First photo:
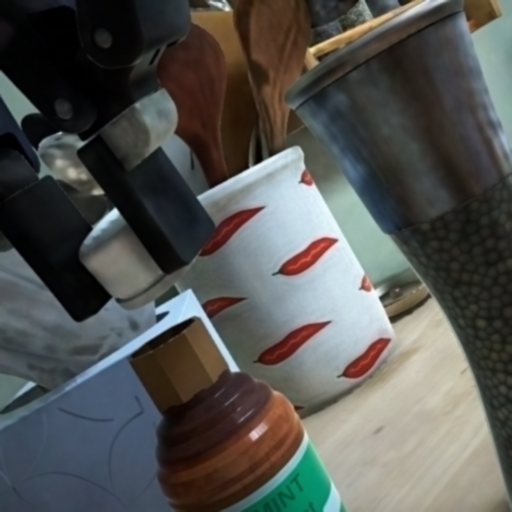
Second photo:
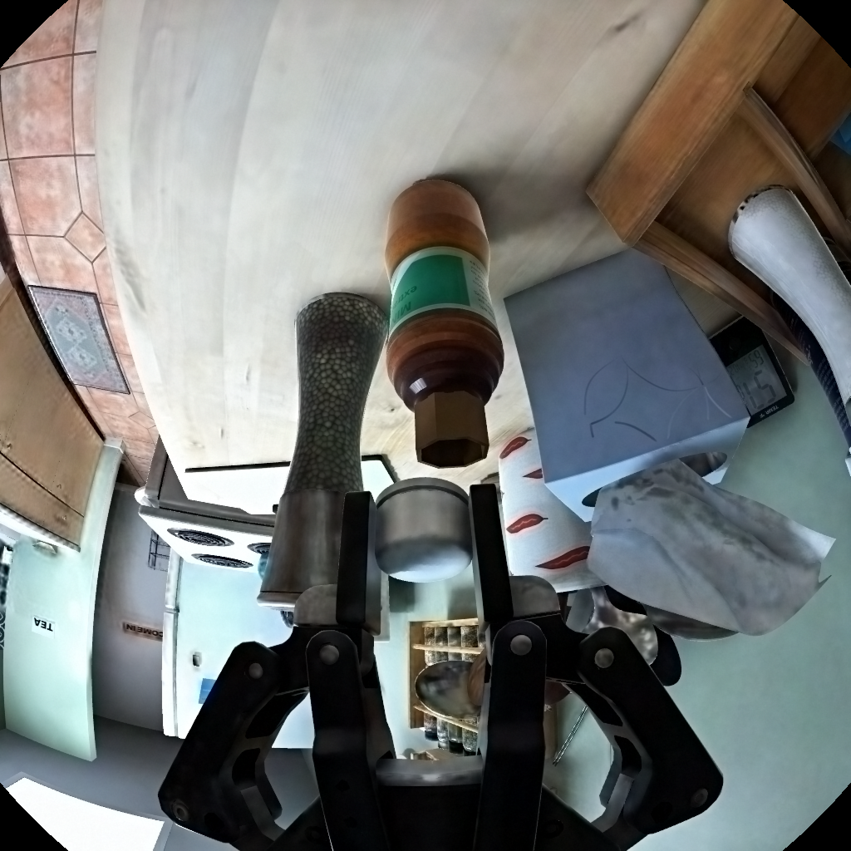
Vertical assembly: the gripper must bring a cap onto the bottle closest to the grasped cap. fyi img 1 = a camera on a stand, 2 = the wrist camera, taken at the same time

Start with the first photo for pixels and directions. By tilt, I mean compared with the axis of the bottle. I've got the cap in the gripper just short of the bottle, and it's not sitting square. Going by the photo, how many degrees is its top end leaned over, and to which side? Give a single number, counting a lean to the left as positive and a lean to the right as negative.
13°

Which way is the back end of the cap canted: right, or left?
It's canted left.

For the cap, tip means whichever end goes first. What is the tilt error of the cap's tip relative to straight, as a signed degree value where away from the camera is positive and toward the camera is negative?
+15°

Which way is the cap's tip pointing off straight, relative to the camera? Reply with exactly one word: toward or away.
away

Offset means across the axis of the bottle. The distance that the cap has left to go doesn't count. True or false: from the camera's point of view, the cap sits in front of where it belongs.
True
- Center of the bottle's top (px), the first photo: (162, 338)
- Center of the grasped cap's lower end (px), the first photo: (163, 270)
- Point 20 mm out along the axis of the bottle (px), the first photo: (126, 277)
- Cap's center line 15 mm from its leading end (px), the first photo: (126, 231)
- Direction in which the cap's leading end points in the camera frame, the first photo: [0.61, 0.70, 0.39]
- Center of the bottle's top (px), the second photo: (452, 453)
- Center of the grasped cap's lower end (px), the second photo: (422, 508)
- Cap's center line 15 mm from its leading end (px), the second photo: (424, 549)
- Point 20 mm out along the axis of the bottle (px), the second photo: (456, 513)
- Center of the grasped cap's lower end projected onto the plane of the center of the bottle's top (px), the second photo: (421, 459)
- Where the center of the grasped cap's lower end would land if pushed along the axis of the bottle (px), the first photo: (193, 321)

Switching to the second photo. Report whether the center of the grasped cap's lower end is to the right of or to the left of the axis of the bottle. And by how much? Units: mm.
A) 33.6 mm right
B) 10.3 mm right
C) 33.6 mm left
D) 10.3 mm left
D

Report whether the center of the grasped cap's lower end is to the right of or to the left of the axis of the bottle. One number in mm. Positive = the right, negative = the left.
-10.3
